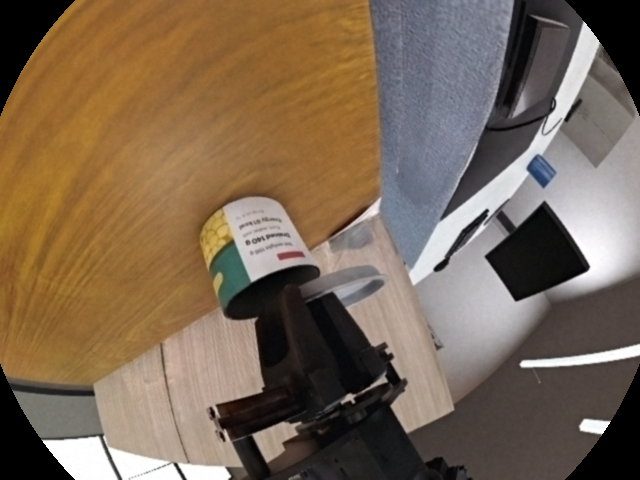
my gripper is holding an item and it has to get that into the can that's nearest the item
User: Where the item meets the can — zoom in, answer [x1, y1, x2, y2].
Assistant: [190, 110, 470, 390]
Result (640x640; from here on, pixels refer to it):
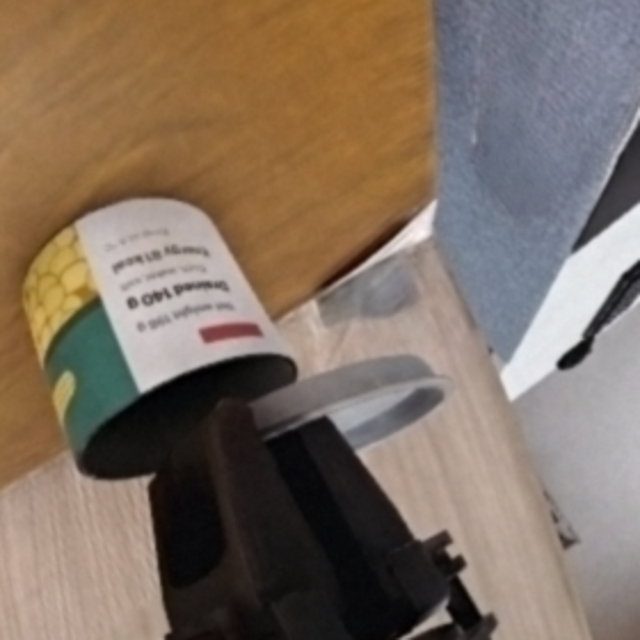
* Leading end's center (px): [315, 412]
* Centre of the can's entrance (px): [191, 425]
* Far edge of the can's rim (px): [214, 449]
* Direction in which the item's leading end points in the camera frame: [-0.33, -0.84, 0.43]
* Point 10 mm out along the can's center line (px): [207, 457]
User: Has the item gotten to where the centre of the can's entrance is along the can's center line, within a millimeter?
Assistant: No
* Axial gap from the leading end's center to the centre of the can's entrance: 15 mm
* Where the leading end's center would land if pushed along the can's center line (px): [285, 362]
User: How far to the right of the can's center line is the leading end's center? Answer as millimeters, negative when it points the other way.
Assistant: 29
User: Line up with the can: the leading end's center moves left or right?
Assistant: Left
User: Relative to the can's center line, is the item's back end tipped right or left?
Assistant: Left
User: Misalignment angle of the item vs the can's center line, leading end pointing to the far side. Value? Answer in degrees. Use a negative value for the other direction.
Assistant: -1
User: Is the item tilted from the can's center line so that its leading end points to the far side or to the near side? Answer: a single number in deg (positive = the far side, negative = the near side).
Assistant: -1
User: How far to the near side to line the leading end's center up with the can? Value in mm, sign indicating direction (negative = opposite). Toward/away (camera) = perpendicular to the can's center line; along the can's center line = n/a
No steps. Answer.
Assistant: -9
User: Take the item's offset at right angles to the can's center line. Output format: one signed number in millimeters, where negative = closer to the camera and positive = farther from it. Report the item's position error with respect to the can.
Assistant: -9
